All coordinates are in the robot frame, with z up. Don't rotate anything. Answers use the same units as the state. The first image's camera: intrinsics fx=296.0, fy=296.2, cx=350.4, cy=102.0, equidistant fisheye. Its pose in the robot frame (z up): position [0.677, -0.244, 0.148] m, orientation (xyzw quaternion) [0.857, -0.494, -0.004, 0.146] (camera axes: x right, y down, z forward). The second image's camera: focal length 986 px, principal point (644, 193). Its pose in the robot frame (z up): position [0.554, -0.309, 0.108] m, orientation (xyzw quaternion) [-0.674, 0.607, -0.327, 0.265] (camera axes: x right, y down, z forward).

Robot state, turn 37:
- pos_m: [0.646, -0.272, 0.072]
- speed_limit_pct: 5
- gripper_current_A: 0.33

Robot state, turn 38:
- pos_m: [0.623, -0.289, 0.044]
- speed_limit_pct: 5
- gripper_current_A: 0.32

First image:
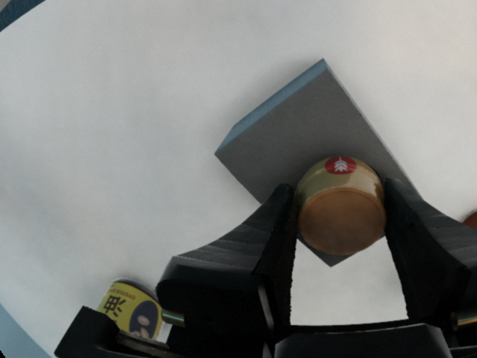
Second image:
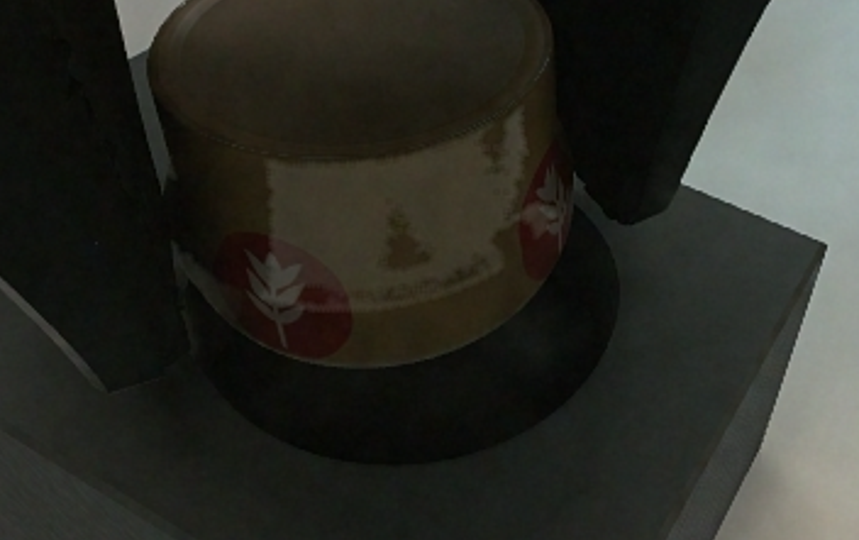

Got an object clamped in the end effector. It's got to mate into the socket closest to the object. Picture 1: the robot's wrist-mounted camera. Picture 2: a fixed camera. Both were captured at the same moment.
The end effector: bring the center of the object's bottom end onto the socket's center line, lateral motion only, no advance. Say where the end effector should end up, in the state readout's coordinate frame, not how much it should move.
[0.619, -0.292, 0.044]
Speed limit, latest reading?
5%
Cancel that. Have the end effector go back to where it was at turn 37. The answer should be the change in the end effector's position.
[0.023, 0.017, 0.028]
